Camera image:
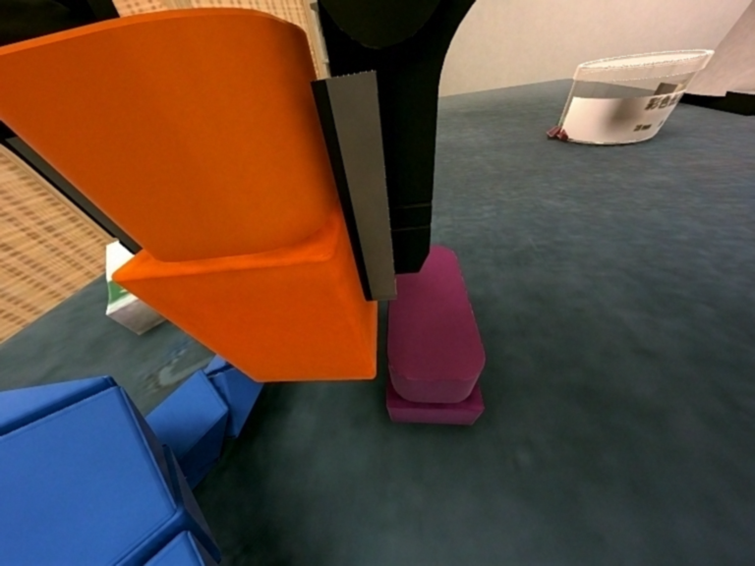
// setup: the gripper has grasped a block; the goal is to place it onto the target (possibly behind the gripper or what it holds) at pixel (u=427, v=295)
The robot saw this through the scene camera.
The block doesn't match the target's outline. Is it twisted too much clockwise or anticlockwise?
anticlockwise
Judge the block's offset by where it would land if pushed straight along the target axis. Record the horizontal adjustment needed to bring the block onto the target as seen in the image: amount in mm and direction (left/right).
32.2 mm right
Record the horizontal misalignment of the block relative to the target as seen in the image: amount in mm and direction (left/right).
32.2 mm left
